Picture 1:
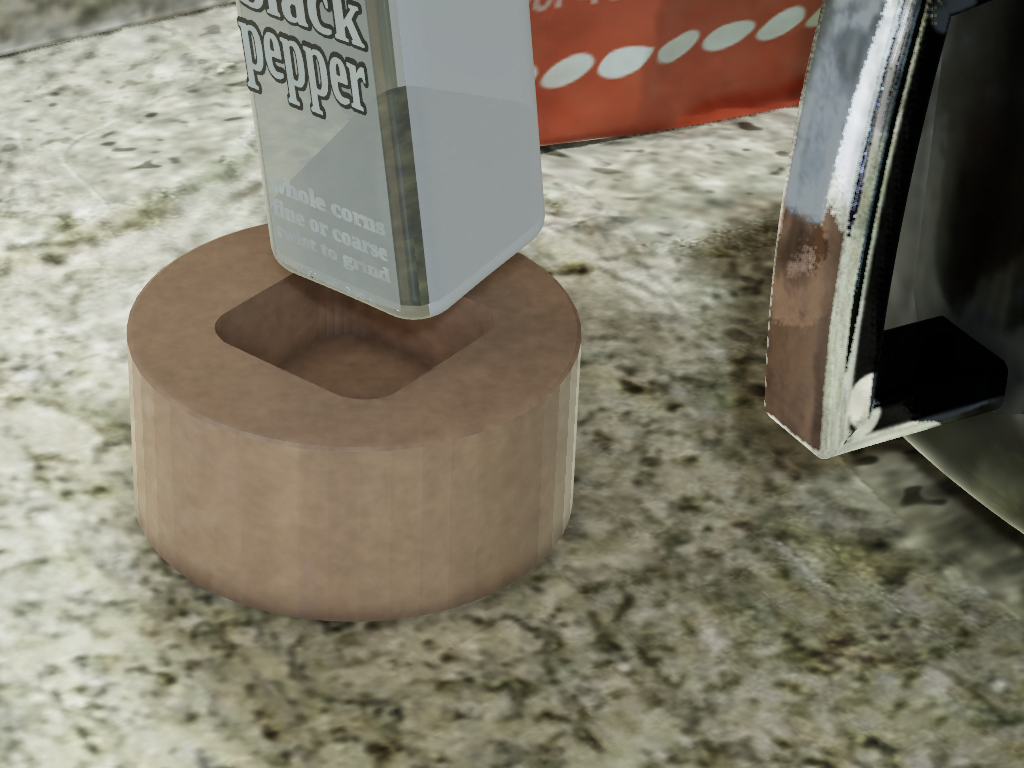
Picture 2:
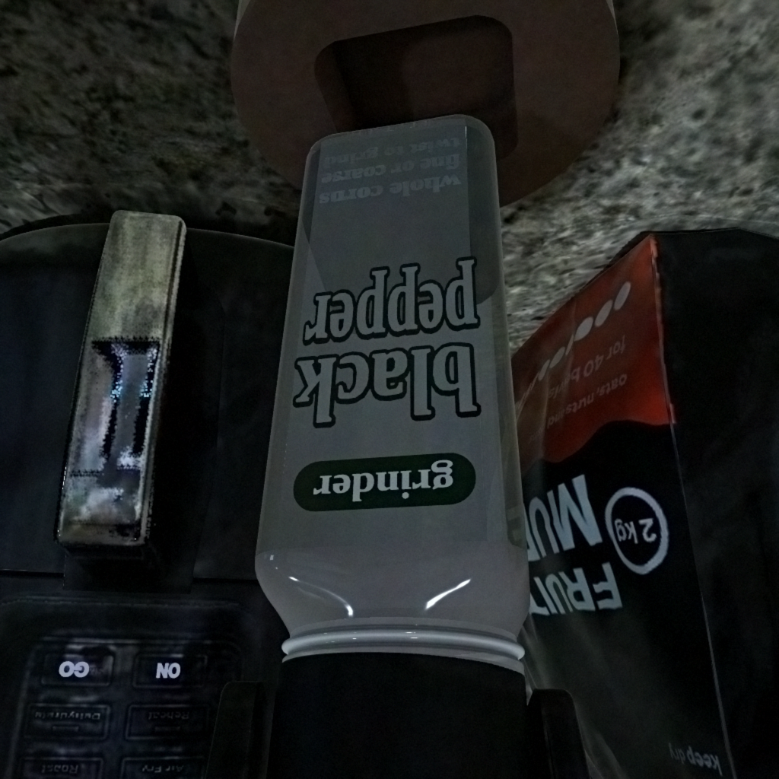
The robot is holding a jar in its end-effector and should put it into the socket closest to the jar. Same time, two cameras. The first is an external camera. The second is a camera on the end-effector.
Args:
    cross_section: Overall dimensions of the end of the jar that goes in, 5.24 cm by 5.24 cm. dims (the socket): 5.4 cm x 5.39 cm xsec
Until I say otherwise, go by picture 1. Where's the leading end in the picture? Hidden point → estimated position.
[409, 247]
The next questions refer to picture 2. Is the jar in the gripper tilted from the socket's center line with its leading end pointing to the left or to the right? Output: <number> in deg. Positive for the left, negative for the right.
0
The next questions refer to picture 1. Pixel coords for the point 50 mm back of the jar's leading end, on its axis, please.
[388, 69]
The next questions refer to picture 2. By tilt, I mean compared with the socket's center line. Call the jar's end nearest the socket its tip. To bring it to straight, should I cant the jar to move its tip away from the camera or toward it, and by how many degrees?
Tip toward the camera, 9°
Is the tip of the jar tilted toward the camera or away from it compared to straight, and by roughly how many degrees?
Away from the camera, 9°
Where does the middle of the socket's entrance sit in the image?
[422, 109]
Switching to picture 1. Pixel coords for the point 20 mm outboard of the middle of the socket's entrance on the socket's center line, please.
[355, 251]
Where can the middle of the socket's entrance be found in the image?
[355, 323]
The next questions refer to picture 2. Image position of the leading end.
[410, 190]
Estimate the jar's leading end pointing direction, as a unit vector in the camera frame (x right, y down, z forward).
[0.03, -0.86, 0.51]
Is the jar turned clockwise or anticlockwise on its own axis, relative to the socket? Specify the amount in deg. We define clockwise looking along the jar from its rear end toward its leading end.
Clockwise, 1 deg
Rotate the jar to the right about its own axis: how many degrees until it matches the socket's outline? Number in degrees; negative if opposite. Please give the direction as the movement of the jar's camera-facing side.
-1
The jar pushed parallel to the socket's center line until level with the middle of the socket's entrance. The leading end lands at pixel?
[410, 143]
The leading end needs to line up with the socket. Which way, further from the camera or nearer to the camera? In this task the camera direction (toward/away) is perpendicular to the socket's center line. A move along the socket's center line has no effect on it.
Nearer
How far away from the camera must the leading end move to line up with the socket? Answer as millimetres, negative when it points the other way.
-14
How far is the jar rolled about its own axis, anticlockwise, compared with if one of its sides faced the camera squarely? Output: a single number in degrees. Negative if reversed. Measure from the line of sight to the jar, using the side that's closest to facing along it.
+11
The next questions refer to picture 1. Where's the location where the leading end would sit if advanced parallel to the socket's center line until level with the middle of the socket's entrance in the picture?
[408, 311]
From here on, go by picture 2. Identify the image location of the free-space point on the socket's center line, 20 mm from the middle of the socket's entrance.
[422, 163]
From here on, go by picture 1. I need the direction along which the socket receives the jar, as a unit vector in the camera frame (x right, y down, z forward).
[-0.03, 0.84, 0.54]
